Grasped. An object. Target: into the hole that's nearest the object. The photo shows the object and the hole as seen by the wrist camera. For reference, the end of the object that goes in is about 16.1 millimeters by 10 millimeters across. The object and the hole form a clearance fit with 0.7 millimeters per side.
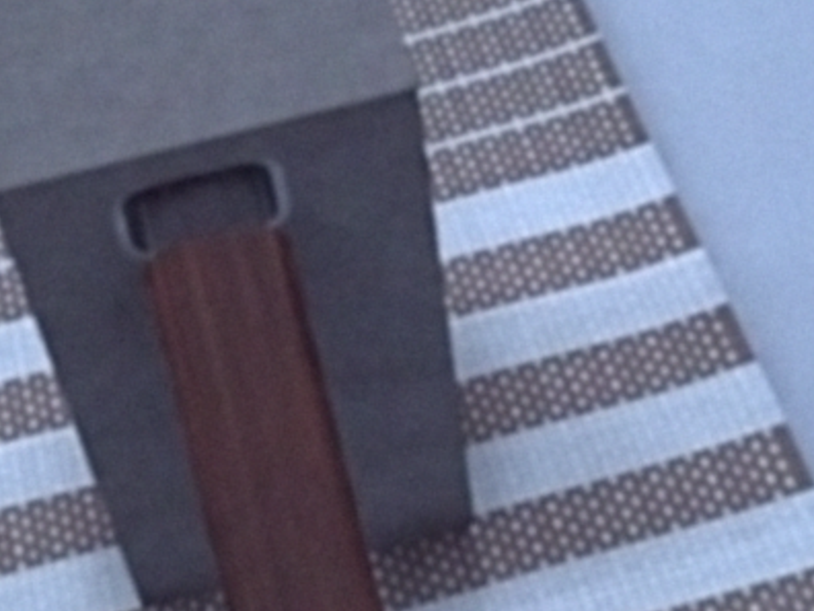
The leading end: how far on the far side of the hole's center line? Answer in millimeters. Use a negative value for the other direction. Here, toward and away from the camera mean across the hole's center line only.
-5.1
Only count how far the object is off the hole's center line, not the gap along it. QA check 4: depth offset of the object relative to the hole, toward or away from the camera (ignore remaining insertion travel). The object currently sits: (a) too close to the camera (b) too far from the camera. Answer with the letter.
a
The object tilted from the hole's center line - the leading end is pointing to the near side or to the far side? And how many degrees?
Far side, 0.1°
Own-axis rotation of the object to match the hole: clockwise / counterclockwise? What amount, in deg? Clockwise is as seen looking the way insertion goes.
Counterclockwise, 1.3°
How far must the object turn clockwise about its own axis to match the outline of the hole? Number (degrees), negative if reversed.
-1.3
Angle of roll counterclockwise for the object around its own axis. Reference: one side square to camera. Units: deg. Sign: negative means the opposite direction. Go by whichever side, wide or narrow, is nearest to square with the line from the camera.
-1.0
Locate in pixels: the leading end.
(216, 256)
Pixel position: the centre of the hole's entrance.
(201, 208)
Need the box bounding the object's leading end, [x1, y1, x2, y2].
[146, 217, 285, 295]
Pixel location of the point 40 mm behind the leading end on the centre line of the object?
(292, 564)
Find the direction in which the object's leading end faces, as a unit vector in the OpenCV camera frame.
[-0.20, -0.74, 0.64]
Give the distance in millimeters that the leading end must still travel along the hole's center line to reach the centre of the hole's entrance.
11.8 mm
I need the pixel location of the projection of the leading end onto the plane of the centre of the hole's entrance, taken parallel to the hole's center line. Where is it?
(197, 178)
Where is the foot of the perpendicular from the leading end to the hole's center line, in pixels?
(220, 286)
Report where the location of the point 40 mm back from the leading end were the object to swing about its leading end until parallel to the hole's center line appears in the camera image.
(292, 565)
